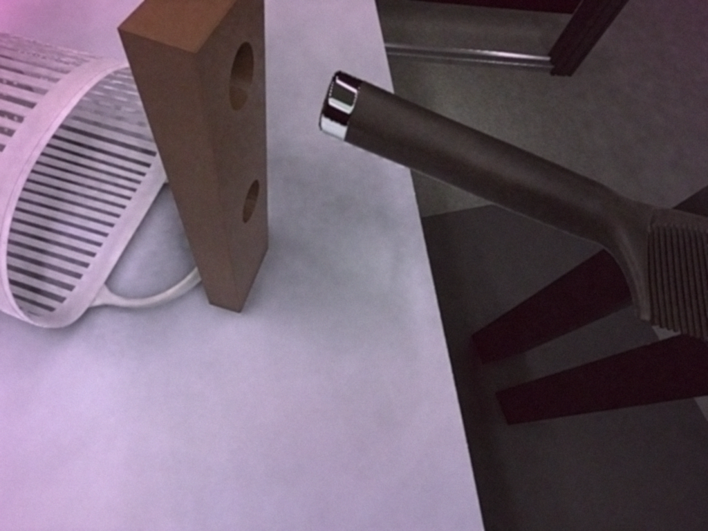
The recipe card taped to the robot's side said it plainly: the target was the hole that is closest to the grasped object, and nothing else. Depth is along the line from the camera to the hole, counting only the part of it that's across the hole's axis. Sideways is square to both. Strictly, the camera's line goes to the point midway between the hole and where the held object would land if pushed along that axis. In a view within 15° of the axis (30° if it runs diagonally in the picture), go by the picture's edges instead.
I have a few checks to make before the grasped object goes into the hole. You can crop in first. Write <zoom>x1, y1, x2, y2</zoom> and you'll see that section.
<zoom>200, 0, 580, 380</zoom>
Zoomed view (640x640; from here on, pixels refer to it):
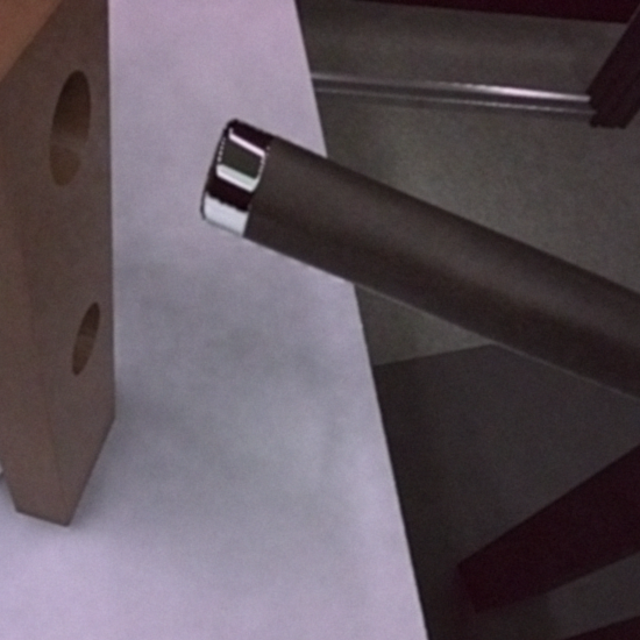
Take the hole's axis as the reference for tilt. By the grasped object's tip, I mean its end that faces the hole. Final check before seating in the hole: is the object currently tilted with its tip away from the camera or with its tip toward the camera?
It is tilted with its tip 3° toward the camera.
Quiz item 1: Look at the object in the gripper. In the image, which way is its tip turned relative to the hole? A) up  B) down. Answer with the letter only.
A
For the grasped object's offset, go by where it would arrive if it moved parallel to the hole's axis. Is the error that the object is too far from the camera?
No
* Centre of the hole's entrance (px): (71, 130)
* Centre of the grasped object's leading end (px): (212, 168)
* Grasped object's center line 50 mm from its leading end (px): (461, 265)
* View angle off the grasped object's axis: 85°
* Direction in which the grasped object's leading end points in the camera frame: [-0.94, -0.33, -0.10]
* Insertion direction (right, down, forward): [-0.96, -0.29, -0.03]
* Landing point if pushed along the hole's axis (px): (68, 122)
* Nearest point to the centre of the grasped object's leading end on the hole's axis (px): (212, 175)
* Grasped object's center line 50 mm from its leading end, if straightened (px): (470, 250)
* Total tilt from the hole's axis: 4°
